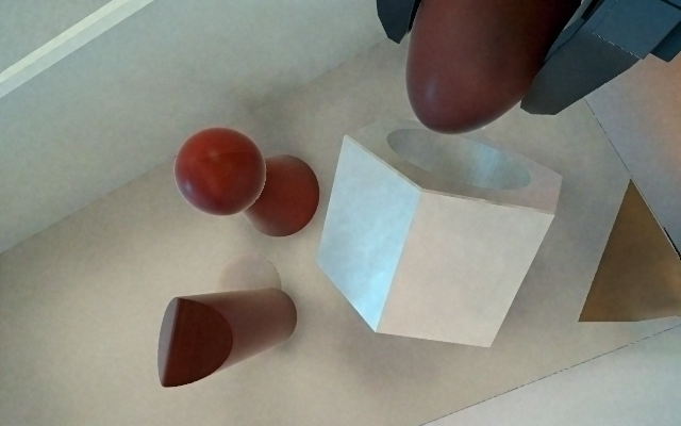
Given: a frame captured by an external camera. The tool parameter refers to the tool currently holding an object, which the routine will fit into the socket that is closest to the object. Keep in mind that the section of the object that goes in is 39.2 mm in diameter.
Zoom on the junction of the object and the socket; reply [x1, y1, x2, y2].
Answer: [240, 0, 570, 330]
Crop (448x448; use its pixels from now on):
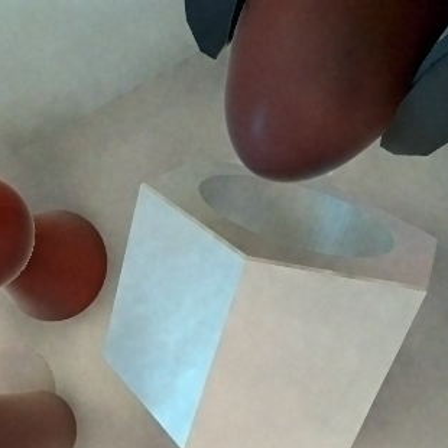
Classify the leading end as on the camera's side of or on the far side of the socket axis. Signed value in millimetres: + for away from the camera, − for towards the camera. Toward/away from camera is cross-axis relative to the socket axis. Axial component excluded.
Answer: -6.5
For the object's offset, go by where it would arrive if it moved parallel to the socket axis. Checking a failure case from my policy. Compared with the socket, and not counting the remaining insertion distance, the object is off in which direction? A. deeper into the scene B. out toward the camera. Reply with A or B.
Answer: B
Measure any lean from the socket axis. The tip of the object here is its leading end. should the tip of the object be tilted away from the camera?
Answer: yes
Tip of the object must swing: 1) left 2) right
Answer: 2
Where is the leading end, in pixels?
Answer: (258, 177)
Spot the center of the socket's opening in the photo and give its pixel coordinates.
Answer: (294, 211)
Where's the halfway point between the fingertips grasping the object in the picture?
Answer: (315, 82)
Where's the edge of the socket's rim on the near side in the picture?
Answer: (287, 244)
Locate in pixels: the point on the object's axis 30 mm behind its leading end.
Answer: (333, 42)
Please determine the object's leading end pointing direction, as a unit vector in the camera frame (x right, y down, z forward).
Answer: [-0.45, 0.86, 0.23]
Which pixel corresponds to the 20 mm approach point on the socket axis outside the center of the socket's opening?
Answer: (325, 123)
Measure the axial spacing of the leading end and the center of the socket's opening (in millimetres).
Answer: 6.9 mm
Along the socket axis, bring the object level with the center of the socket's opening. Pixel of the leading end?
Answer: (249, 206)
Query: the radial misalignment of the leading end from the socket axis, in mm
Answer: 11.7 mm
